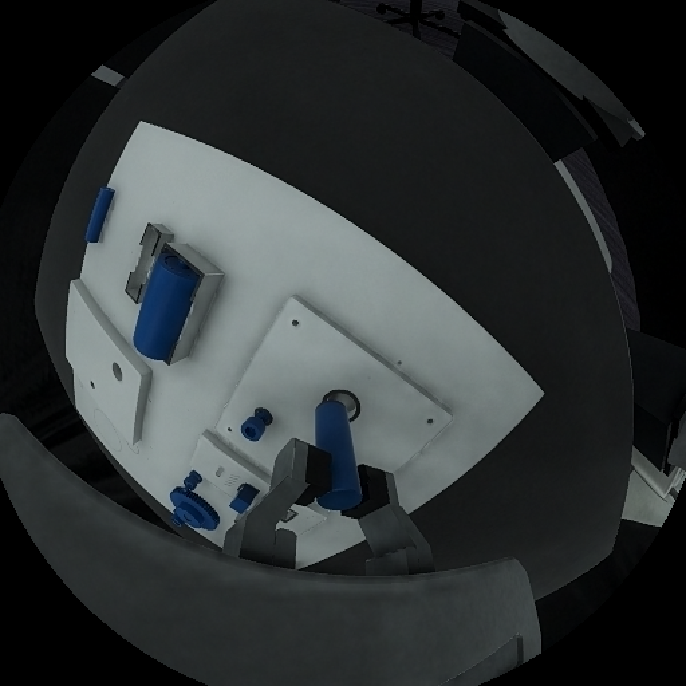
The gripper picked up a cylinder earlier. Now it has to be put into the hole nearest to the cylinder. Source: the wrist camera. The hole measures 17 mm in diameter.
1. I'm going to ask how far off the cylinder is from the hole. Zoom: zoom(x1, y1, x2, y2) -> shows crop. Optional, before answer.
zoom(200, 330, 400, 530)
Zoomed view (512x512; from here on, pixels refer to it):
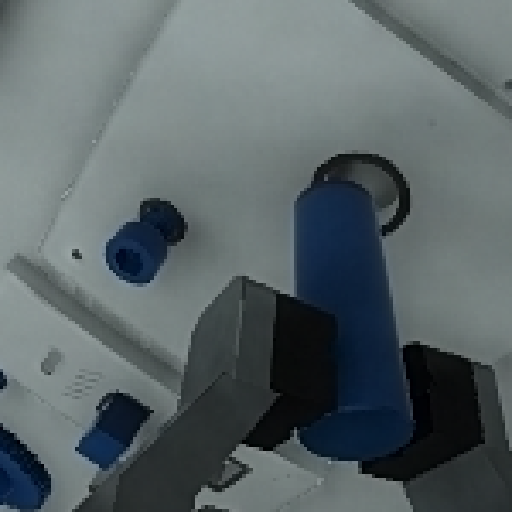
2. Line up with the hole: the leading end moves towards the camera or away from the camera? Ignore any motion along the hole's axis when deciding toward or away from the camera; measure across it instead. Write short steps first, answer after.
Leading end at (334, 209), hole at (359, 197)
Gap along the axis ≈ 14.1 mm
Pushed straight in, it lands at (346, 176)
Its miss has a component of 16.0 px towards the camera
Scale that way ≈ 4.03 px/mm
Offset = 16.0 / 4.03 = 4.0 mm
Answer: Away
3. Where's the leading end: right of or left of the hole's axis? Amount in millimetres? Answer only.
Left, 4.0 mm
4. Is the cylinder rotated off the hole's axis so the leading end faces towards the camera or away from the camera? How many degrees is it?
Towards, 6 degrees
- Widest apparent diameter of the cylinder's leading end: 83 px
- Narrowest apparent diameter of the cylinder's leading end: 62 px
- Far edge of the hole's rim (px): (349, 228)
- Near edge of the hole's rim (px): (370, 163)
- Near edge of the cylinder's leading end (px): (346, 178)
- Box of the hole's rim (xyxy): [320, 161, 399, 230]
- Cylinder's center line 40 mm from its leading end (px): (348, 382)
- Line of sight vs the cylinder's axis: 41 degrees
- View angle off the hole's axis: 31 degrees
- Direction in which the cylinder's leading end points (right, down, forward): [-0.09, -0.43, 0.90]
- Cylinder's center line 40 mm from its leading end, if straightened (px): (284, 349)
